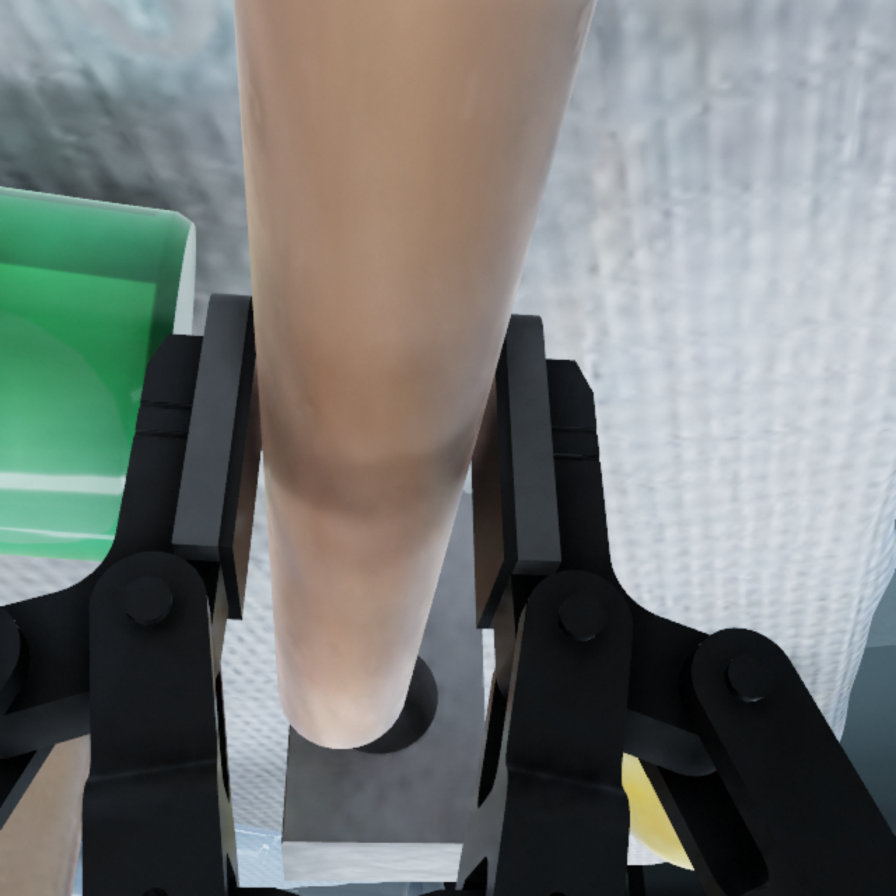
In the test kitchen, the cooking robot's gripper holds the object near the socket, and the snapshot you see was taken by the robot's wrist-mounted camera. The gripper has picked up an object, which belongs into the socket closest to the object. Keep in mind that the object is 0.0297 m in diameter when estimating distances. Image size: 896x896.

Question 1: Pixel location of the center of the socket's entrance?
(378, 695)
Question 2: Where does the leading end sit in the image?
(342, 688)
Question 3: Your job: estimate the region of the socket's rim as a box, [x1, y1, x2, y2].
[318, 640, 437, 754]
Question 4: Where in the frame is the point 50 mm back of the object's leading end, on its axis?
(350, 608)
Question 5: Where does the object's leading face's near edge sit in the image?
(333, 751)
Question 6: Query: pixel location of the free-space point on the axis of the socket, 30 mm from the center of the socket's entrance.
(386, 653)
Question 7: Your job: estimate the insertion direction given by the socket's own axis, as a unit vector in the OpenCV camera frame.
[-0.11, 0.53, 0.84]
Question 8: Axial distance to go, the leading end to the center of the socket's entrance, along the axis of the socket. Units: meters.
0.0241 m
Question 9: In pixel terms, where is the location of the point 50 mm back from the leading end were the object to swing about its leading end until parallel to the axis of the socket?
(349, 602)
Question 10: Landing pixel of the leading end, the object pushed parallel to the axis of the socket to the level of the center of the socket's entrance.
(339, 720)
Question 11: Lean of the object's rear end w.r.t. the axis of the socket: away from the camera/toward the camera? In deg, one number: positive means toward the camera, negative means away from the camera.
1
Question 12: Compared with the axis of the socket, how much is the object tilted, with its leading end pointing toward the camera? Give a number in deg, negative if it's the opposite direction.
-1
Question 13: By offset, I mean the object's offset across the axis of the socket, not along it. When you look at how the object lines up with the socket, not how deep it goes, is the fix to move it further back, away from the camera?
Yes
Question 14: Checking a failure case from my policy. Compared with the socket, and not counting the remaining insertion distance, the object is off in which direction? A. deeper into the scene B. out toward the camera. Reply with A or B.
B
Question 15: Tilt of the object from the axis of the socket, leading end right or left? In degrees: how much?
0°
